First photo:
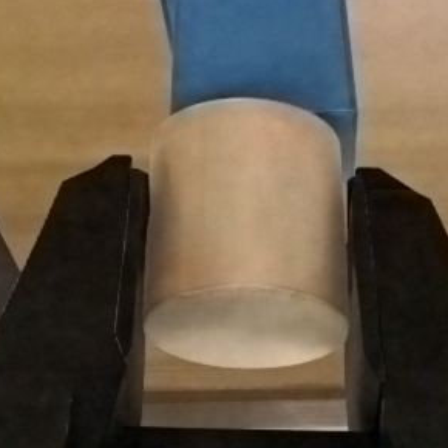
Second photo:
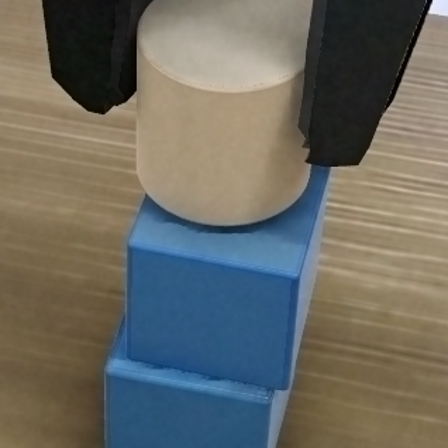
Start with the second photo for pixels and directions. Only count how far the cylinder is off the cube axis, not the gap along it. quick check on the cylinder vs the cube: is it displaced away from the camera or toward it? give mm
away from the camera, 7.1 mm
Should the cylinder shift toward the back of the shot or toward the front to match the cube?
Toward the front
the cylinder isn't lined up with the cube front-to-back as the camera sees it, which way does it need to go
forward, toward the camera
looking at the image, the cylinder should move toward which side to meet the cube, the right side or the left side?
the right side
